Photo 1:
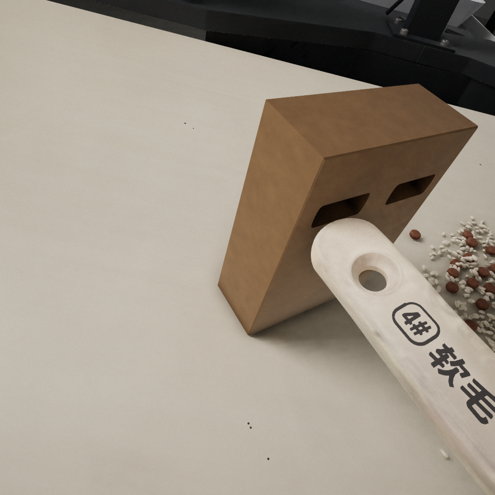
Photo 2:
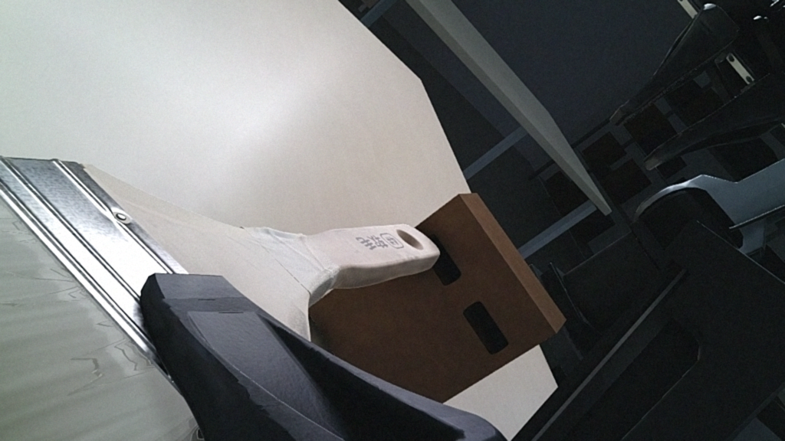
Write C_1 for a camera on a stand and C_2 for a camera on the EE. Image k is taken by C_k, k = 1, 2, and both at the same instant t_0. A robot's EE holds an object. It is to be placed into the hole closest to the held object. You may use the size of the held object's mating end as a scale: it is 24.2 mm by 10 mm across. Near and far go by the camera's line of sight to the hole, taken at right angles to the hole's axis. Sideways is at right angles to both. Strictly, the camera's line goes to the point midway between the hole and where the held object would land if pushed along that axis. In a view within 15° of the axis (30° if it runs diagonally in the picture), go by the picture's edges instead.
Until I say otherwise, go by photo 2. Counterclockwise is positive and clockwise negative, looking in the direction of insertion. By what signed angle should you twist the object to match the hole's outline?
-17°
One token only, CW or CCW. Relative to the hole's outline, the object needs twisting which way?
CW
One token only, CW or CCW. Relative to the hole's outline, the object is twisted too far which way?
CCW
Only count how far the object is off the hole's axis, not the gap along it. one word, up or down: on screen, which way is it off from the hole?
up
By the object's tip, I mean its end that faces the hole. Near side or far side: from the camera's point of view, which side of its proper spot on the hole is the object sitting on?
Far side
